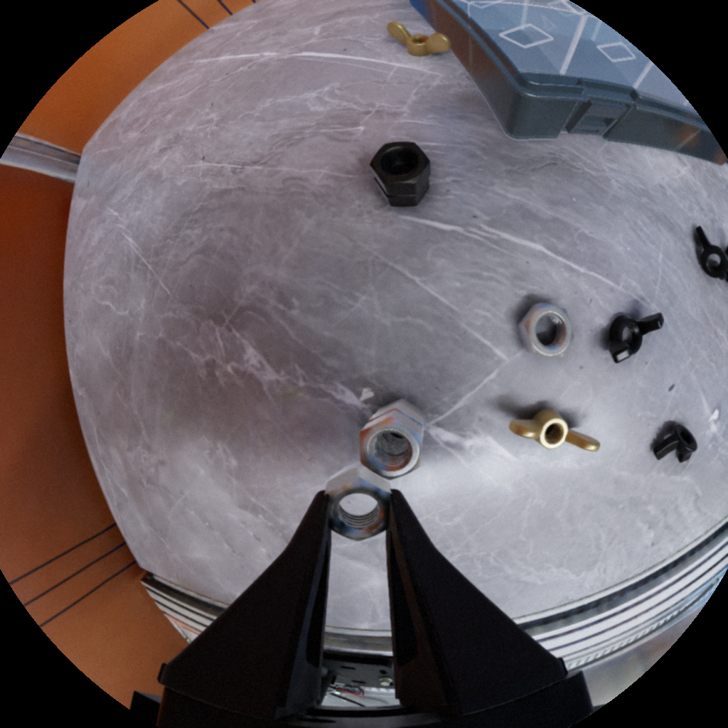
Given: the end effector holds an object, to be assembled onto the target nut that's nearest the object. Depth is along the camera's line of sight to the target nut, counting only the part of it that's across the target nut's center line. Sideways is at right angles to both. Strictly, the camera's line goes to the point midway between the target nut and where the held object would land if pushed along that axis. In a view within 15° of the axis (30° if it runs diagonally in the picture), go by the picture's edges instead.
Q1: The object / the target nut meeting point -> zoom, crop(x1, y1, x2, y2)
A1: crop(290, 400, 490, 600)
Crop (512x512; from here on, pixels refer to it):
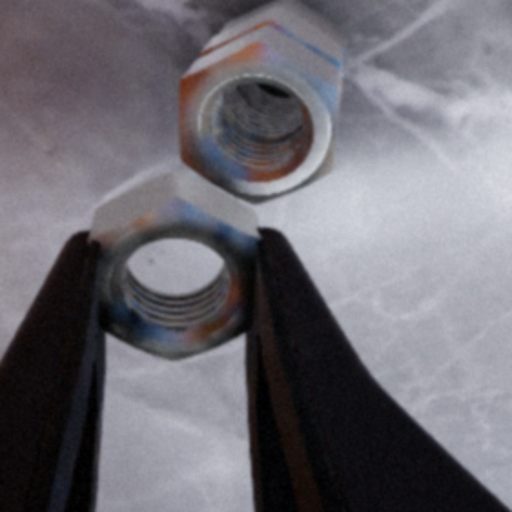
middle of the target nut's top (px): x=253, y=131
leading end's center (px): x=174, y=248
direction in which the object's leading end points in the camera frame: [-0.03, -0.02, 1.00]
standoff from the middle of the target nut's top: 9 mm
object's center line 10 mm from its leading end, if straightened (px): x=155, y=284
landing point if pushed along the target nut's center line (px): x=189, y=220

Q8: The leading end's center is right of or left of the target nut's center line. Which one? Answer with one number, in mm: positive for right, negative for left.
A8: -3

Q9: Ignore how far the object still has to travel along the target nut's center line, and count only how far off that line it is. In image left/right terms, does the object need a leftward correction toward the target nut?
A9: No

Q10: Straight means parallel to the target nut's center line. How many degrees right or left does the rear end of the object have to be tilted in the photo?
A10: 13° left.

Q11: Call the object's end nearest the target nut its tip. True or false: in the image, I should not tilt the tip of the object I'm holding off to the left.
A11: True

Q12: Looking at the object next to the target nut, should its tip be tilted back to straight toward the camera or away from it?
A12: Its tip should be tilted back toward the camera.

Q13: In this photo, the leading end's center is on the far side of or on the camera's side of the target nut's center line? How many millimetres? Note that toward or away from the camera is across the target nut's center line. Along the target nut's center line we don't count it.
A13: 19 mm to the far side

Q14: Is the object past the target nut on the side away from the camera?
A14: Yes
